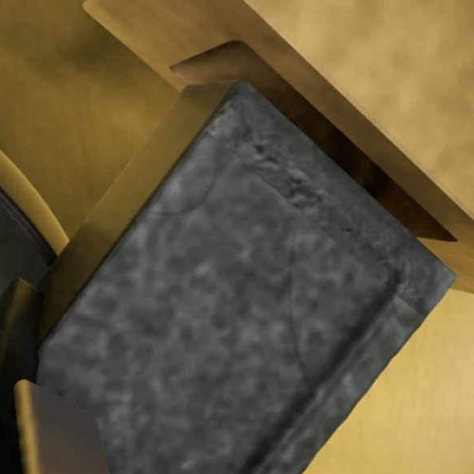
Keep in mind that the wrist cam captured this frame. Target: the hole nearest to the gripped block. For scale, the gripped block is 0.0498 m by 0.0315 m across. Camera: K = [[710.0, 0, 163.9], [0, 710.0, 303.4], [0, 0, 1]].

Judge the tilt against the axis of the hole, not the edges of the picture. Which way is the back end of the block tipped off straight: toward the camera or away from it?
The back end is tipped away from the camera.
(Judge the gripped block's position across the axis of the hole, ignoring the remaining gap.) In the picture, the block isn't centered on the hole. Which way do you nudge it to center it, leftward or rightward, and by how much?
Leftward, 4.2 mm
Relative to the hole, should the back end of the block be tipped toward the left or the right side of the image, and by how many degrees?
Toward the right side, 3 degrees
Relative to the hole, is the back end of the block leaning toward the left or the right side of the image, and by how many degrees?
Toward the left side, 3 degrees
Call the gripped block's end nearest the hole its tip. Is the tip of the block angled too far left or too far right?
Too far right
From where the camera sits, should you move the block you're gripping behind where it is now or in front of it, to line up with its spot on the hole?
Behind
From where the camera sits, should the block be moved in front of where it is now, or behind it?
behind
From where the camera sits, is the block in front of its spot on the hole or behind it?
in front
